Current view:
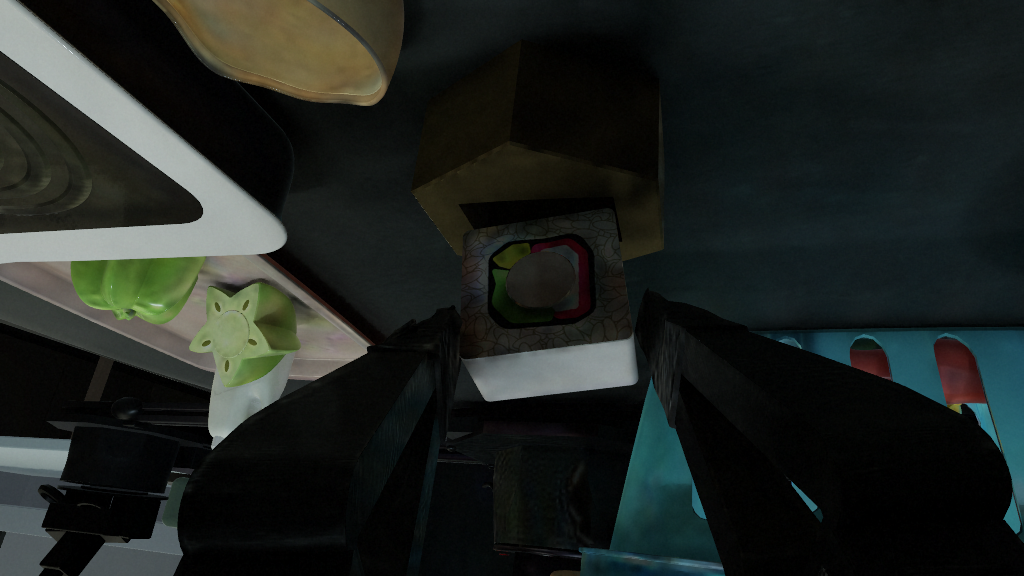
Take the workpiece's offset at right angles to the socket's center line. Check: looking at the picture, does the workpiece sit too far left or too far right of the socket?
Too far right

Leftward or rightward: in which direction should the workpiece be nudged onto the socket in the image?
Leftward

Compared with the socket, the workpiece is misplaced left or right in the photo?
Right

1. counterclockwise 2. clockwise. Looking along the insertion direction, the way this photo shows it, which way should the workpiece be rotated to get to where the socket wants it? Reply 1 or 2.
1

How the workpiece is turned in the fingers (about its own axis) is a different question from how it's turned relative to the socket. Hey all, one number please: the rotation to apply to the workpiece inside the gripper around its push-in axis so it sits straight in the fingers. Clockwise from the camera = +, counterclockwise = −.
11°

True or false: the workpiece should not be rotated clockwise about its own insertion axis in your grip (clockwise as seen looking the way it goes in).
False

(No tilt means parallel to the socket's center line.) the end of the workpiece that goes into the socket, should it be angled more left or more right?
right

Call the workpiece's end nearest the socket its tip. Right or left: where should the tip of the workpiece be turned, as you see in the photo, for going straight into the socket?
right

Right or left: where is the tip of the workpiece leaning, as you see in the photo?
left

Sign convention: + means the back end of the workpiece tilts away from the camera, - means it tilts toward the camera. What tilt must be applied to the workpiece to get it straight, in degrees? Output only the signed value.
+13
